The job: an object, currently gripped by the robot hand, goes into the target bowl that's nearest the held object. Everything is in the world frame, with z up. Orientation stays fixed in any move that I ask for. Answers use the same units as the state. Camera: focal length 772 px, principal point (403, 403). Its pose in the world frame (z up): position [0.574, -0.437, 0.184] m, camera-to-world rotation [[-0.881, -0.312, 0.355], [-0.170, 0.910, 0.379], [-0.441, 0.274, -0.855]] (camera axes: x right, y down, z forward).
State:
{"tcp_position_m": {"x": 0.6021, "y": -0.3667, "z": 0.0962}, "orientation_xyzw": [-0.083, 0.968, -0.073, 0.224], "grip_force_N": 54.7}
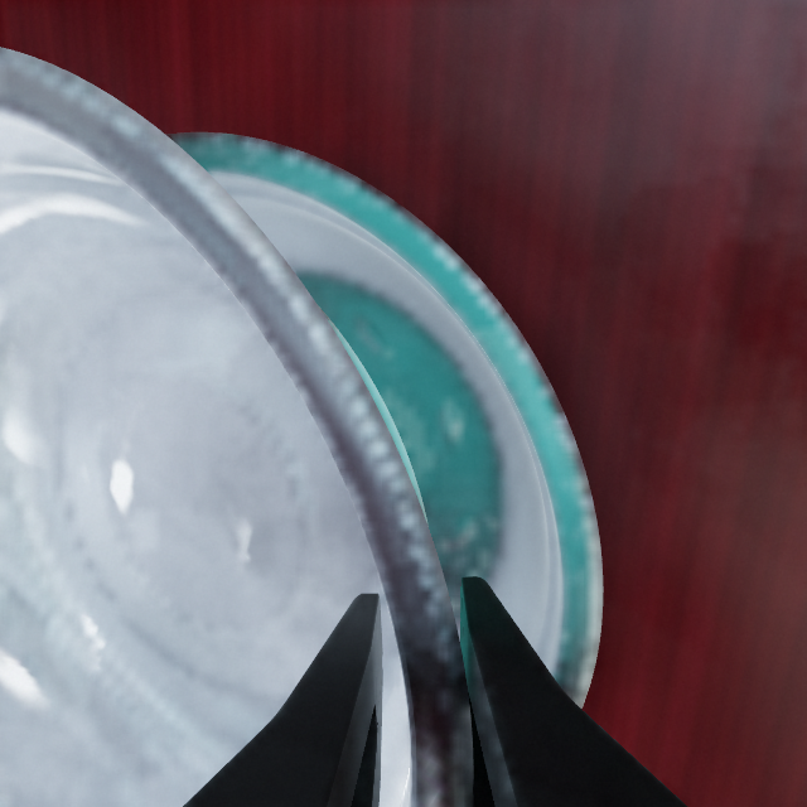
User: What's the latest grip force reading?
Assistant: 54.7 N
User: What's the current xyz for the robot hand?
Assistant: {"x": 0.6021, "y": -0.3667, "z": 0.0962}
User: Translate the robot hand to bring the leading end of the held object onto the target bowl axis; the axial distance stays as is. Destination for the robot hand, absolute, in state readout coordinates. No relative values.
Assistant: {"x": 0.6051, "y": -0.3510, "z": 0.0962}
